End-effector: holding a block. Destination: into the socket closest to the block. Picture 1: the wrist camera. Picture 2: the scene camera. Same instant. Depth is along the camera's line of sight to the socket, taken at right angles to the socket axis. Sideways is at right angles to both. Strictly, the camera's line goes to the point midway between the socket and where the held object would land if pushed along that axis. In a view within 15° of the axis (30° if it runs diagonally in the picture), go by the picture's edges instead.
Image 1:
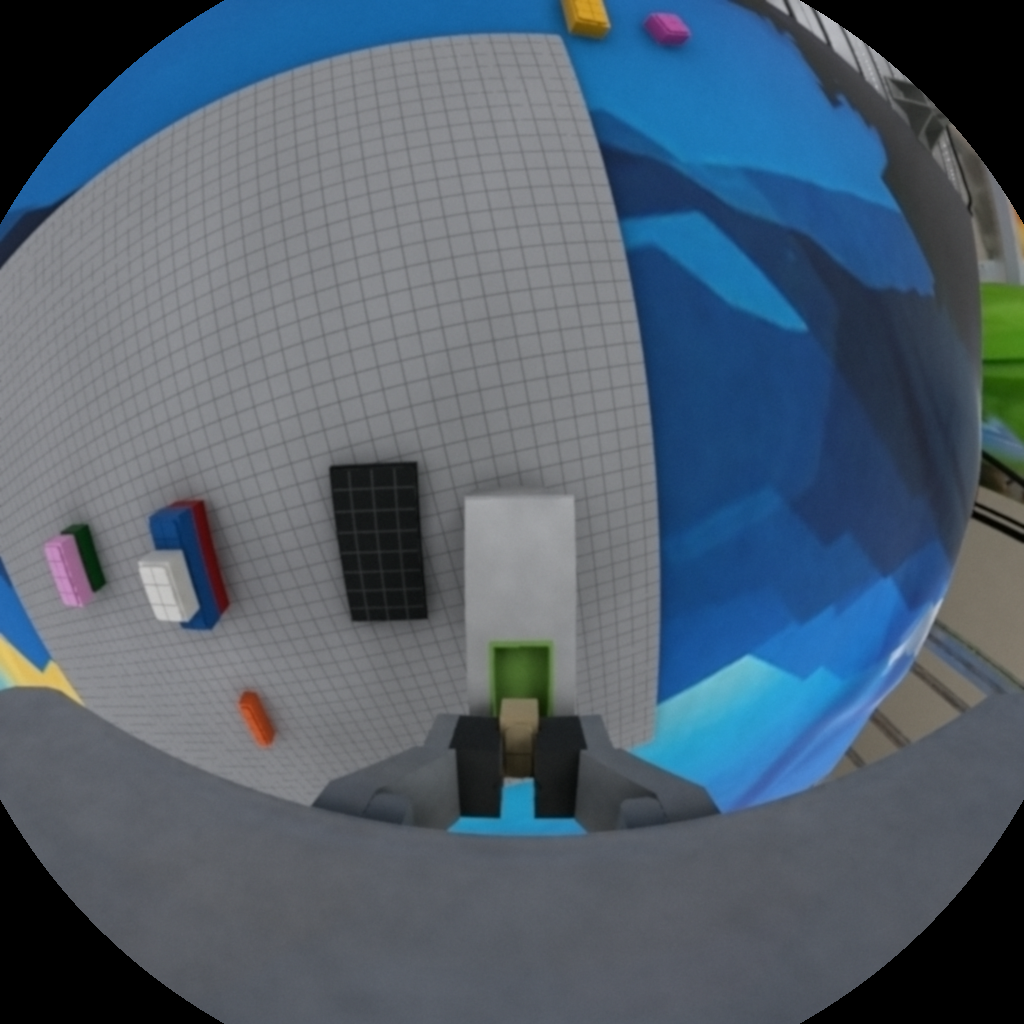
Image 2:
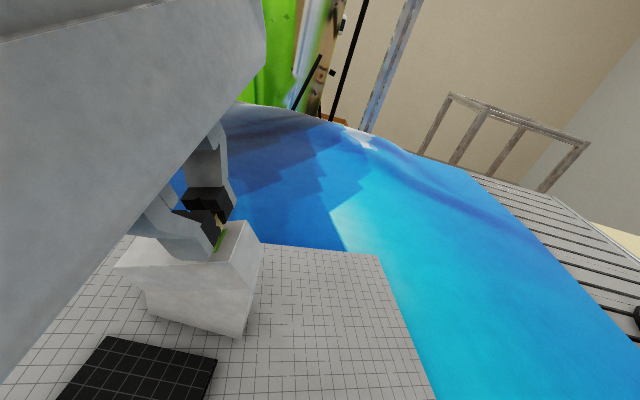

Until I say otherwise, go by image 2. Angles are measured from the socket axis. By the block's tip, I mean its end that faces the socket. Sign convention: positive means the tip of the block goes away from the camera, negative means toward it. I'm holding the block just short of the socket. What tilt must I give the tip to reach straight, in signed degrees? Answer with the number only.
-4
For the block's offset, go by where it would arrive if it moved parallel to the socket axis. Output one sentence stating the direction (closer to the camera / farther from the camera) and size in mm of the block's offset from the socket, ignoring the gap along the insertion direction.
The block is 6.2 mm closer to the camera.
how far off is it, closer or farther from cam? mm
closer, 6.2 mm
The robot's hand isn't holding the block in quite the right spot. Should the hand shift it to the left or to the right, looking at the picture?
It should shift it to the left.
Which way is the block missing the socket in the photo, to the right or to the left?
It's missing it to the right.
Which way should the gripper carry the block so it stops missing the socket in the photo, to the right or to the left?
It should carry it to the left.
